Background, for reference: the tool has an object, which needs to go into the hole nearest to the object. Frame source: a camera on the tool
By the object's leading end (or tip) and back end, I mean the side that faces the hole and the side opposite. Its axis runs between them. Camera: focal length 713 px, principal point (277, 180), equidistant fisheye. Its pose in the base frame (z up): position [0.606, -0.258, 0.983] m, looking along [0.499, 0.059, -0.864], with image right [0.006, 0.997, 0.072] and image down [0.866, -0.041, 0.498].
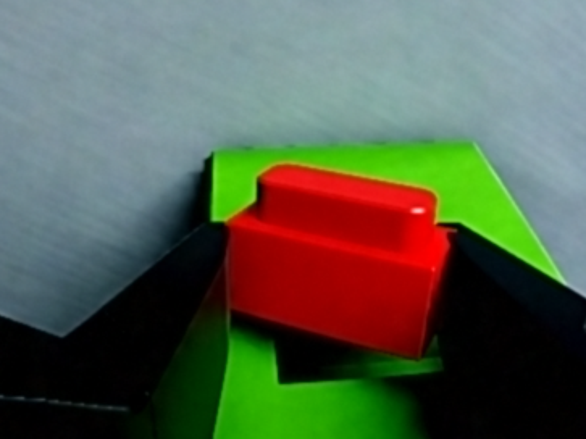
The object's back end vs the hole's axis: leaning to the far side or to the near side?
Far side
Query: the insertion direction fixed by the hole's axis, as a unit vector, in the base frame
[1.00, 0.00, 0.00]
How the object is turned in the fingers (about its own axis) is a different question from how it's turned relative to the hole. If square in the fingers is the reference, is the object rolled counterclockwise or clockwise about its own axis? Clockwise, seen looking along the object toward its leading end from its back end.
Clockwise
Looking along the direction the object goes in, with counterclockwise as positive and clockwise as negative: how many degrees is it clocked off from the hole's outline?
-31°
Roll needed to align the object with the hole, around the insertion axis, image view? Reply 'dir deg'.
ccw 31
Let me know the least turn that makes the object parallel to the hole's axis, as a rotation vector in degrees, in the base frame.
[0, 10, 2]
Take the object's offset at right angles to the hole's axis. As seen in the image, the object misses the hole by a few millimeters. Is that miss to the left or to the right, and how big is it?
To the left, 8 mm
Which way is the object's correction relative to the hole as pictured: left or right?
Right
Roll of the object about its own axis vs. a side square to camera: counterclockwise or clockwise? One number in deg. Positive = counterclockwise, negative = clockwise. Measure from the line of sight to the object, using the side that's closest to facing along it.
-21
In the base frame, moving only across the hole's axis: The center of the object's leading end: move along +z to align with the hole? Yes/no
Yes
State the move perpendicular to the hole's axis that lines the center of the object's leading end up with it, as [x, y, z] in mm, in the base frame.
[0.0, 7.6, 0.9]
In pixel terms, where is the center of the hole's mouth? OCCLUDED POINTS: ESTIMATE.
(379, 341)
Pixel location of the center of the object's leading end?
(334, 313)
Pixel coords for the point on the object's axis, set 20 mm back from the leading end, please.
(342, 195)
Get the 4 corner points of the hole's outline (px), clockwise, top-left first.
(271, 315), (465, 302), (492, 366), (278, 384)
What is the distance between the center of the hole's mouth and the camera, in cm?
11.8 cm
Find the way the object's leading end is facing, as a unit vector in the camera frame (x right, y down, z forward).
[-0.02, 0.94, 0.34]
